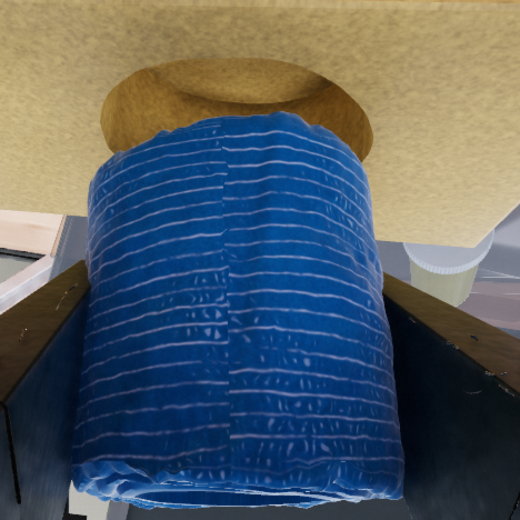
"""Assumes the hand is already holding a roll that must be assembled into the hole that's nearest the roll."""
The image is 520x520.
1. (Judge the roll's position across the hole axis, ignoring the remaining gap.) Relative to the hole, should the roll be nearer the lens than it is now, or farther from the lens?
Farther
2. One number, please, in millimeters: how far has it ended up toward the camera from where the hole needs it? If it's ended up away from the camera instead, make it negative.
+1.9 mm
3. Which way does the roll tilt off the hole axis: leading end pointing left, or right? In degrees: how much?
left, 7°
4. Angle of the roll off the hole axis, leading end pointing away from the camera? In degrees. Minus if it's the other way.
6
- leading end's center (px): (223, 185)
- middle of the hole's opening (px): (230, 140)
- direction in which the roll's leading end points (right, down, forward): [0.03, -0.92, 0.39]
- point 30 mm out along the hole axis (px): (212, 289)
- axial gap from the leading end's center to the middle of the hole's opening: 10.5 mm
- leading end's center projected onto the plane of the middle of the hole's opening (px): (229, 135)
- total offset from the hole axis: 1.9 mm
